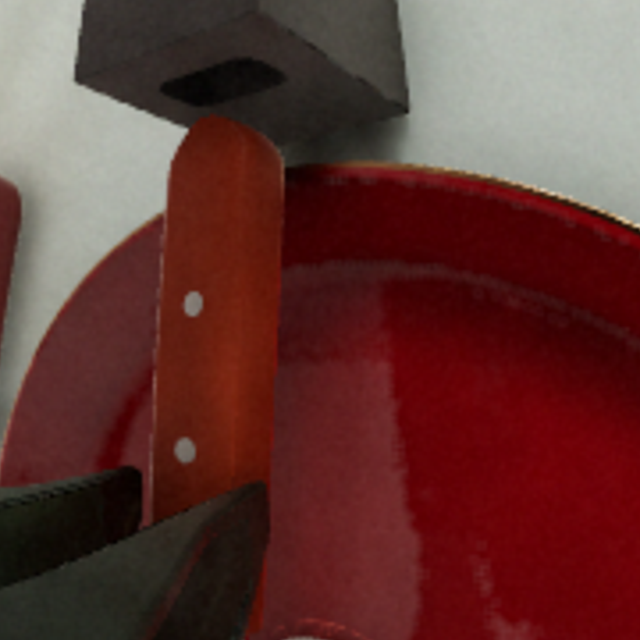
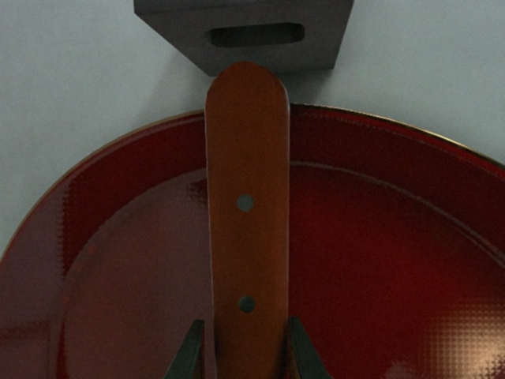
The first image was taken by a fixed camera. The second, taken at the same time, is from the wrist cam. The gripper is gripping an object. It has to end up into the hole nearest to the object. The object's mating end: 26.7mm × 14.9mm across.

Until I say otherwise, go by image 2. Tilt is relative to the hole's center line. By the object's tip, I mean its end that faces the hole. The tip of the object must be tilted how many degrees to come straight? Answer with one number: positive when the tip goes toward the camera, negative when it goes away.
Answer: +5.1°
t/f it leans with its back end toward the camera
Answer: true
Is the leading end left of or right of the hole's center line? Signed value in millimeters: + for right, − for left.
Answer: -2.8
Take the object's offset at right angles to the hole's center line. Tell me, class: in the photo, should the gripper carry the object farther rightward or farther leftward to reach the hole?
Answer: It should carry it farther rightward.
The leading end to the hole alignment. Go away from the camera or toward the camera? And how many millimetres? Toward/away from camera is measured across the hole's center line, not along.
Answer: 7.7 mm toward
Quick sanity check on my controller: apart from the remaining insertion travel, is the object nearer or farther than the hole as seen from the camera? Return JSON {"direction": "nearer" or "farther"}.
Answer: {"direction": "farther"}
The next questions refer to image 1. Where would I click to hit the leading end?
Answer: (227, 127)
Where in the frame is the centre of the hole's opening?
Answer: (221, 84)
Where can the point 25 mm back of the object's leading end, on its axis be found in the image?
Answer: (221, 230)
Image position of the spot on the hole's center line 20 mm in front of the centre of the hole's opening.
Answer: (220, 168)
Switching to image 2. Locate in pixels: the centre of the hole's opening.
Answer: (255, 36)
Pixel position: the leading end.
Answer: (247, 69)
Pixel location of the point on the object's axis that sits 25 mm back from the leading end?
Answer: (248, 146)
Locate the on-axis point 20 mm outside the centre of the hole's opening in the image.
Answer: (256, 104)
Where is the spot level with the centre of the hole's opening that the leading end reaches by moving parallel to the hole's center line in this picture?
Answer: (246, 45)
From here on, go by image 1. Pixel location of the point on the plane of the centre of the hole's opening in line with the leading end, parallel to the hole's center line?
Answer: (227, 97)
